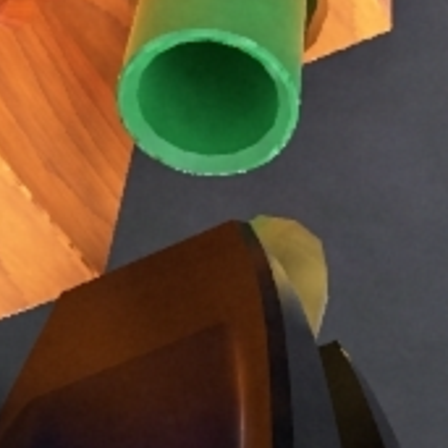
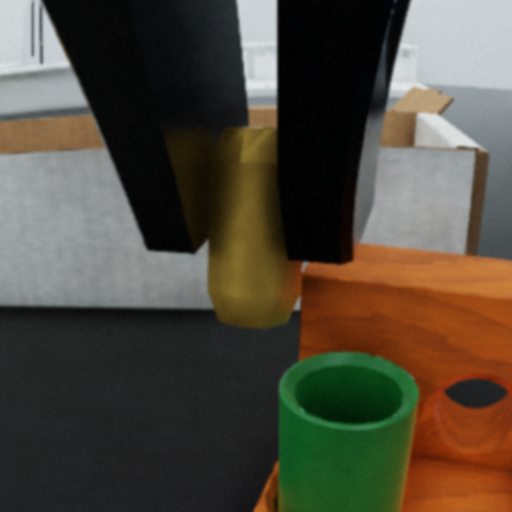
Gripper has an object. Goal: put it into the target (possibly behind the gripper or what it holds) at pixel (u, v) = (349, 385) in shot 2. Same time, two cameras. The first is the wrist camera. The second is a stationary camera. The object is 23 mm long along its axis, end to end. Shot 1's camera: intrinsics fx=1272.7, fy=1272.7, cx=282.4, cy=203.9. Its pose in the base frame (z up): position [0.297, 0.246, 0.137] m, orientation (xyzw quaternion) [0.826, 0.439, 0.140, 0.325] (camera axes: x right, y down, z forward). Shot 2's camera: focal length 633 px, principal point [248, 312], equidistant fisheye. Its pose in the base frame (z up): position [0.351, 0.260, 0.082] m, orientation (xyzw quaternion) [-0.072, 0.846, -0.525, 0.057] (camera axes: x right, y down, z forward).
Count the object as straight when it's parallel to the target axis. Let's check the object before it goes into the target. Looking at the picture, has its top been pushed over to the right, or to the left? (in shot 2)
Right
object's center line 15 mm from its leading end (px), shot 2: [256, 196]
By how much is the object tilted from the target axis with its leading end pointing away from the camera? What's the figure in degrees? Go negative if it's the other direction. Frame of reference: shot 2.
-13
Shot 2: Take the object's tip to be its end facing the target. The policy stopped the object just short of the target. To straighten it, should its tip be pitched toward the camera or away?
Its tip should be pitched away from the camera.
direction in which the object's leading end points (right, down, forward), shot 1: [0.24, -0.72, 0.65]
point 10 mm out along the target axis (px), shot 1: [195, 172]
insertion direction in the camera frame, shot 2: [0.02, 0.90, 0.44]
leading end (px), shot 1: [281, 243]
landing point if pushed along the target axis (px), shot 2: [253, 382]
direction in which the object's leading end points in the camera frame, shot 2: [-0.03, 0.97, 0.24]
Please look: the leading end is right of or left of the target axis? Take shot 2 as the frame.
left
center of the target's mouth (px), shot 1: [206, 107]
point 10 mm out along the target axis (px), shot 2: [354, 315]
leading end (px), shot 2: [252, 319]
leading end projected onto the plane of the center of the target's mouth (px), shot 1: [285, 184]
